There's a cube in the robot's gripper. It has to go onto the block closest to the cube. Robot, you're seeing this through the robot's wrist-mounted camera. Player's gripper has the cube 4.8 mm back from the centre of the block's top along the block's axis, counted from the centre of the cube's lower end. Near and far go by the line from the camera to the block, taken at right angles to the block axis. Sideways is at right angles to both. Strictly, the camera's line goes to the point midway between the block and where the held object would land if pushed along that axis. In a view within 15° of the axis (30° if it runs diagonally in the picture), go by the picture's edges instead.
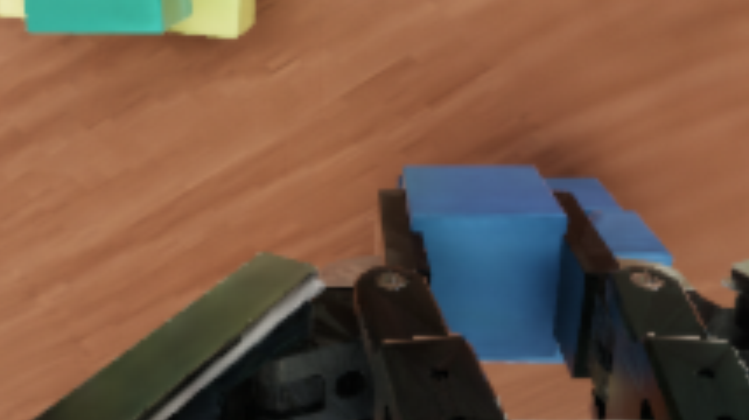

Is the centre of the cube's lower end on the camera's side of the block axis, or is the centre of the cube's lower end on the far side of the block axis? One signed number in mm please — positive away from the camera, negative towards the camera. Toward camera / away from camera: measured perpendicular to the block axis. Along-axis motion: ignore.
-27
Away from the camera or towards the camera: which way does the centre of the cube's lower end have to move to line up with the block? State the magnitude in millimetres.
away, 27 mm
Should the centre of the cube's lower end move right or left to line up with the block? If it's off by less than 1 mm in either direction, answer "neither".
right
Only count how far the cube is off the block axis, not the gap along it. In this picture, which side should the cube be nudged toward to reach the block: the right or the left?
It should be nudged toward the right.
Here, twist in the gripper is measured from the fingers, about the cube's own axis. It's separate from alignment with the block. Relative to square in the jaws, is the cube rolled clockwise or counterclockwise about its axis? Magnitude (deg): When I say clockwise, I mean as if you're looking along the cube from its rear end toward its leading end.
counterclockwise, 1°
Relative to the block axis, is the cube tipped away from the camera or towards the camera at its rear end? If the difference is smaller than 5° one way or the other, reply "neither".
neither
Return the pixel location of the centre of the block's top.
(538, 309)
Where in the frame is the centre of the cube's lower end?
(465, 228)
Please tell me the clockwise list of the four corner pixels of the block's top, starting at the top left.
(412, 249), (675, 254), (660, 367), (408, 362)
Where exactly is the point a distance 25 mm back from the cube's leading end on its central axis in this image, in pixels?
(484, 280)
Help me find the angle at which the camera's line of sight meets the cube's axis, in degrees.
25°
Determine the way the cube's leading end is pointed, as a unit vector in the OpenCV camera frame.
[-0.03, -0.31, 0.95]
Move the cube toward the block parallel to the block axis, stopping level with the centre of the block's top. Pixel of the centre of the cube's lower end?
(463, 220)
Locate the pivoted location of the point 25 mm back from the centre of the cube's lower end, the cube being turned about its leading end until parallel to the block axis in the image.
(479, 277)
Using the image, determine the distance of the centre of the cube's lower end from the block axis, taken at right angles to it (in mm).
29 mm
